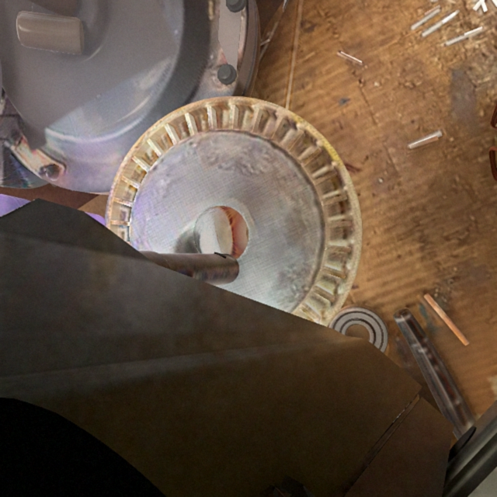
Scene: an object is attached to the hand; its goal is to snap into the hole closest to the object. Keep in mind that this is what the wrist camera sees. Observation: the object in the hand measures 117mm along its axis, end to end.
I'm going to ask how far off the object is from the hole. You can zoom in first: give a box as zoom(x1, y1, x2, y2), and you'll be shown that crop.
zoom(80, 180, 310, 410)
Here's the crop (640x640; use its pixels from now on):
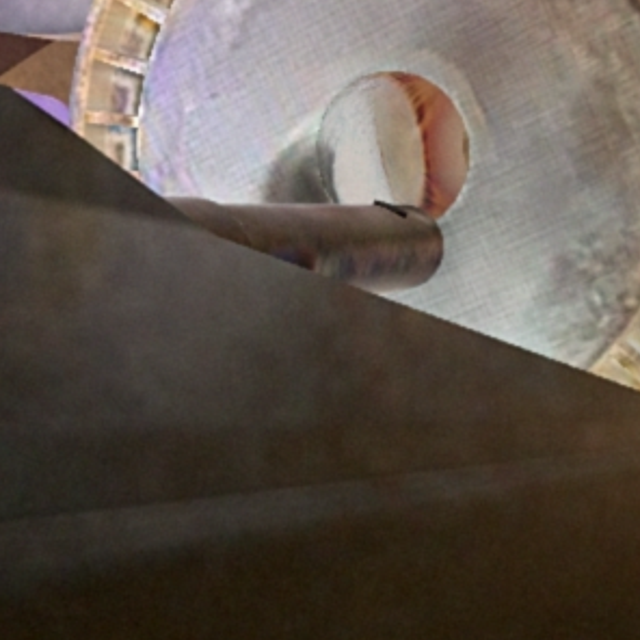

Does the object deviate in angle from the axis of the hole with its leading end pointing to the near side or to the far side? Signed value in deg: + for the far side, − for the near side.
0.7

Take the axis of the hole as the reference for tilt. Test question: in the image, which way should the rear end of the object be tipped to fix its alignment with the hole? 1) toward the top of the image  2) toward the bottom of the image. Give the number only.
2

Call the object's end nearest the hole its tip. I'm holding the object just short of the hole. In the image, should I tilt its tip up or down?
Up

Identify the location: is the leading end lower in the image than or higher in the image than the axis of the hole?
lower

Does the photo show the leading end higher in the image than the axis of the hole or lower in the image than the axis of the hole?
lower
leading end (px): (404, 246)
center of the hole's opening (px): (391, 152)
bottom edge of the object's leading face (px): (411, 288)
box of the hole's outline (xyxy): [316, 70, 469, 234]
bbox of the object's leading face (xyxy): [365, 204, 444, 288]
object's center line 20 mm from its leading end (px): (359, 251)
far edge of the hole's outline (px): (317, 167)
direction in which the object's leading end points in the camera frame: [0.28, 0.01, 0.96]
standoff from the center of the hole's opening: 2.9 mm
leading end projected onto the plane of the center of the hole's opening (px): (410, 244)
